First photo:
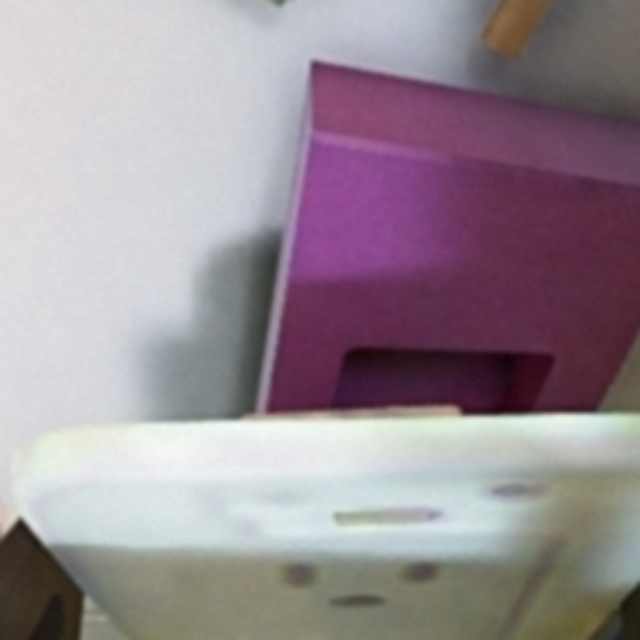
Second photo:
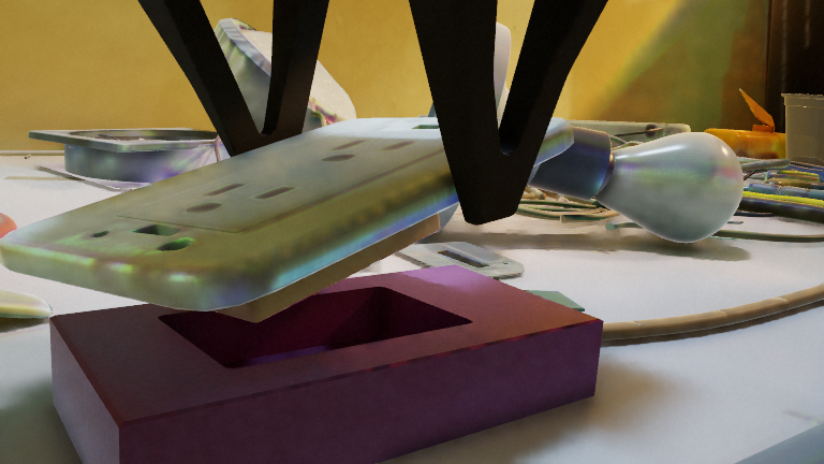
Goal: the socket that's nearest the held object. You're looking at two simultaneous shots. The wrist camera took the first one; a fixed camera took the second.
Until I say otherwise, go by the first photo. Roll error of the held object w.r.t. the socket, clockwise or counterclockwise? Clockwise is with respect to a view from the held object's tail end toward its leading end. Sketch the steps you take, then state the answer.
Across its leading end, its midline runs from (253, 489) to (446, 492)
Matched to the socket, that would run from (253, 481) to (443, 499)
So it's rolled about 11° counterclockwise
Final answer: Counterclockwise
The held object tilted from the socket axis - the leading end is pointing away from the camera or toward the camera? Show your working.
If it were straight, the held object would be seen about 51° from end-on
It's seen about 65° from end-on
Its tail end leans 65 - 51 = 14° away from the camera, so its leading end points toward the camera
Final answer: Toward
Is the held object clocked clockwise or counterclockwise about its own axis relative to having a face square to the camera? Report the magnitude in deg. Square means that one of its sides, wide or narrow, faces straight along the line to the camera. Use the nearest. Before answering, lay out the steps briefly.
Across its leading end, its midline runs from (253, 489) to (446, 492)
Square to the camera, that would run from (253, 488) to (445, 493)
So it's rolled about 2° counterclockwise
Final answer: 2° counterclockwise
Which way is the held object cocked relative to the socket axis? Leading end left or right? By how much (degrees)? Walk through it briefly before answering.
Leading end at (350, 490)
20 mm back along its center line: (346, 603)
If it were straight, that would be at (354, 589)
The difference has a component of 9.9 px left
At about 6.27 px/mm, that's 9.9 / 6.27 = 1.6 mm
Its tail end leans asin(1.6 / 20) = 5° that way, so its leading end points right
Final answer: 5° right
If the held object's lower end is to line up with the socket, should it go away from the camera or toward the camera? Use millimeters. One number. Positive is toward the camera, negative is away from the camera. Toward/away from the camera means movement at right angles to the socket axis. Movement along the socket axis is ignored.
-7.2
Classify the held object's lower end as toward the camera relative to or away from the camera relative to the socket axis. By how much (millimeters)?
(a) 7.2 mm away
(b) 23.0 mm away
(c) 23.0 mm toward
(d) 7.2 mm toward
d
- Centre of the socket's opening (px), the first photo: (409, 470)
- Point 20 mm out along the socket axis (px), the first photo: (418, 559)
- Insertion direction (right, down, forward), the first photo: [-0.08, -0.72, 0.69]
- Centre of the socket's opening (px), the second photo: (320, 319)
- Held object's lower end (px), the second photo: (312, 264)
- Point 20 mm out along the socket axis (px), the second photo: (323, 235)
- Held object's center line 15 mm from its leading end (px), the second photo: (300, 207)
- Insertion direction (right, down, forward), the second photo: [-0.06, 0.98, 0.21]
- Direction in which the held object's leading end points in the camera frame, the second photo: [0.15, 0.93, 0.33]
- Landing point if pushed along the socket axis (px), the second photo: (311, 302)
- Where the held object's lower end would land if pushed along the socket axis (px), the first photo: (348, 448)
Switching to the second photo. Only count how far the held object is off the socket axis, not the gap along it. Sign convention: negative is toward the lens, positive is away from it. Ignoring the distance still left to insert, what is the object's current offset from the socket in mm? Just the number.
12.9
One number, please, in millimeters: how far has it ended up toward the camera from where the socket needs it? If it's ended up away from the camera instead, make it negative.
-12.9 mm
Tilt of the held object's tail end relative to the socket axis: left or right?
Left
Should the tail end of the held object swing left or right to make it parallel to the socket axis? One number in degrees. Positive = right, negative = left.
13
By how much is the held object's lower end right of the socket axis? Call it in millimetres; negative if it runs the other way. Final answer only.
-2.2
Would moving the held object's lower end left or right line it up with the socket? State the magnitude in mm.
2.2 mm right
